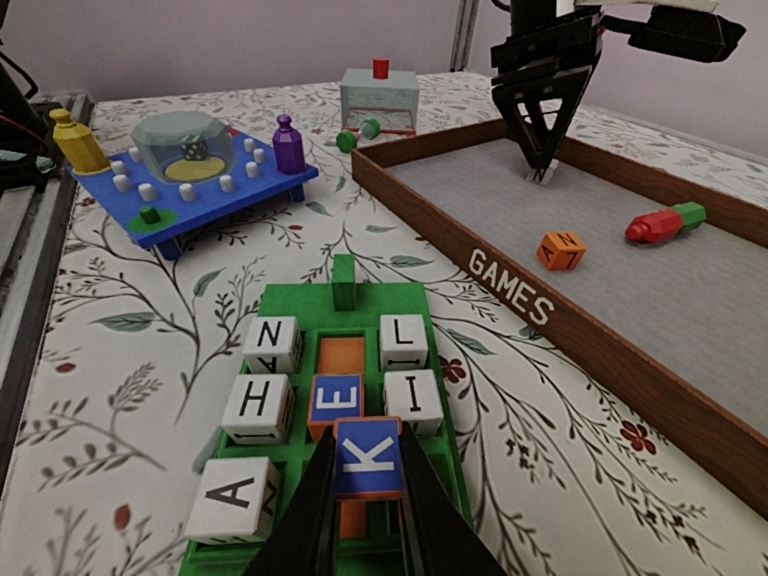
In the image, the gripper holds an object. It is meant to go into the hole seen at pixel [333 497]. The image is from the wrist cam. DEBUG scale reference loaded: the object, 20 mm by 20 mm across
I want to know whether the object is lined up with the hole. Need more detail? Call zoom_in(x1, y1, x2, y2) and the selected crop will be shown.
zoom_in(250, 316, 510, 576)
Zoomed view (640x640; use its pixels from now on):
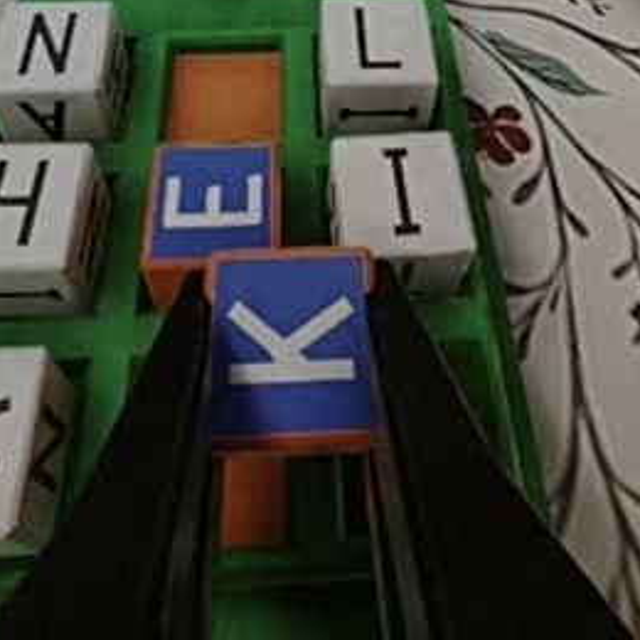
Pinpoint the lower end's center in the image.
x=291, y=365
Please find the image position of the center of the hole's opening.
x=206, y=446
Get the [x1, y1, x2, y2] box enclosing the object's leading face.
[211, 281, 371, 460]
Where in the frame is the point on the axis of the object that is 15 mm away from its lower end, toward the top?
x=291, y=346
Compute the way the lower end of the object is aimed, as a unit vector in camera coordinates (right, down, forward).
[-0.04, 0.60, 0.80]
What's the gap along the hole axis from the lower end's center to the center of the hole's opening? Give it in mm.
Can't tell exactly when looking along the axis: roughly 6 to 20 mm. A look from the side would settle it.
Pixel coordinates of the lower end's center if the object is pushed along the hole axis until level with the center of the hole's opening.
x=290, y=392
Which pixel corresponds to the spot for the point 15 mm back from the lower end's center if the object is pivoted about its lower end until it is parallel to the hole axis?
x=291, y=328
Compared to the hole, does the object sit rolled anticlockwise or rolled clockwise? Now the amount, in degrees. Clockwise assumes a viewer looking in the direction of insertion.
0.3 degrees clockwise
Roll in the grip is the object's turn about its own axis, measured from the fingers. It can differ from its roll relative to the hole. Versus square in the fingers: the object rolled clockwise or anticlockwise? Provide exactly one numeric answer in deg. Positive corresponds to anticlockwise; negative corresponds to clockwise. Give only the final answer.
-0.4
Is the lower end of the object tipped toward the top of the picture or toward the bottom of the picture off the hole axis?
up
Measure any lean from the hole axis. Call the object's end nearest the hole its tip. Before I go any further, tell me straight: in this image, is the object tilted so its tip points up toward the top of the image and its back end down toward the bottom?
Yes
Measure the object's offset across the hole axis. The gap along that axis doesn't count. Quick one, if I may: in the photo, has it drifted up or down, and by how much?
Up, 7 mm
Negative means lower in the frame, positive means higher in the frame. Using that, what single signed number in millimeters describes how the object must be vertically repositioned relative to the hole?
-7 mm
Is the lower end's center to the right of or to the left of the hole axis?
right
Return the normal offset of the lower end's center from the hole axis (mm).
13
